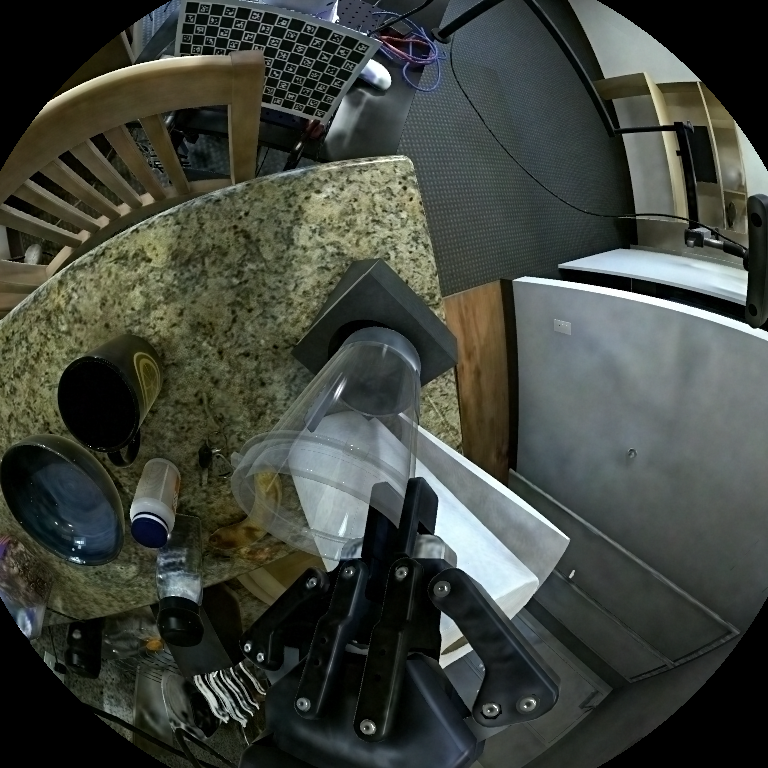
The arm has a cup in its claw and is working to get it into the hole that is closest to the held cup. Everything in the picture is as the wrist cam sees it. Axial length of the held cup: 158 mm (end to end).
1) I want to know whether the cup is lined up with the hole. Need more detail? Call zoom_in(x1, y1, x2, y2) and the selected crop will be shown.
zoom_in(160, 220, 520, 580)
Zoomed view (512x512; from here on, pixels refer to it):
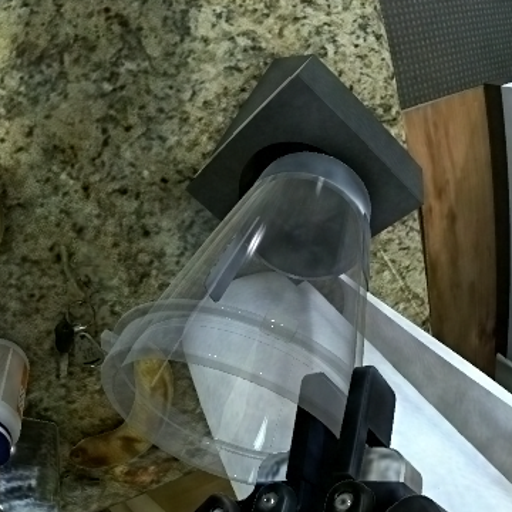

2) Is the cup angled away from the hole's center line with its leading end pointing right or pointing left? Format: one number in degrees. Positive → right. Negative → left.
1

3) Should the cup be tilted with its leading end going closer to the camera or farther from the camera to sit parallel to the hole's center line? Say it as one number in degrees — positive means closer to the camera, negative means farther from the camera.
0

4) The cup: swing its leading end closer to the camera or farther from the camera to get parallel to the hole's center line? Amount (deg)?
0 deg

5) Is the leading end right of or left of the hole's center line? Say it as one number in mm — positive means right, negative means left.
11.2
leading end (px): [312, 203]
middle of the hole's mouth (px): [296, 196]
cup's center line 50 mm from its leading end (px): [293, 253]
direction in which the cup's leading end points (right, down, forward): [0.19, -0.58, 0.79]
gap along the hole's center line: 6.3 mm
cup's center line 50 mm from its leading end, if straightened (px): [294, 254]
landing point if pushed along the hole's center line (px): [314, 198]
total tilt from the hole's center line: 1 deg
